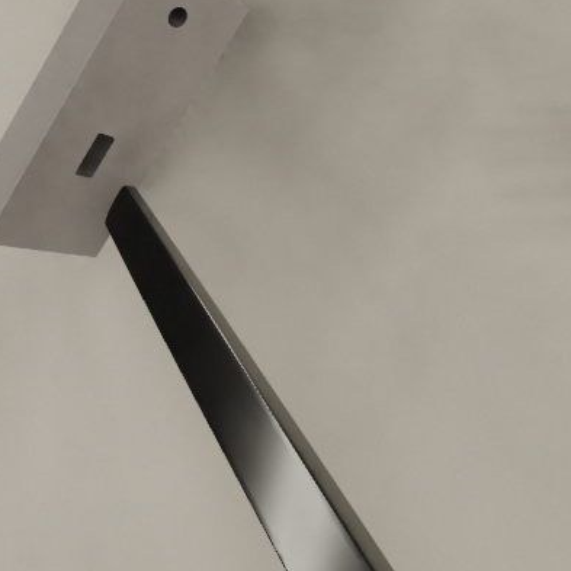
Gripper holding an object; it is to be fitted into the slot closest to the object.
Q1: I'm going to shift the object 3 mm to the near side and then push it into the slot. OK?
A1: No. Tilt the object's back end 4° left, pivoting on its leading end. Turn it 3° clockwise, as seen from its back end. Then make that move, and slide it straight in.
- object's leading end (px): [118, 203]
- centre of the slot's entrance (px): [95, 155]
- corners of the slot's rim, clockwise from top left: [98, 132], [115, 137], [91, 178], [74, 174]
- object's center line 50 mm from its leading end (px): [260, 434]
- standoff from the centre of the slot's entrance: 16 mm
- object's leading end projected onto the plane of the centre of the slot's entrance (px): [98, 162]
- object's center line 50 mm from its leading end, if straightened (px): [241, 449]
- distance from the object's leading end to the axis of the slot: 3 mm
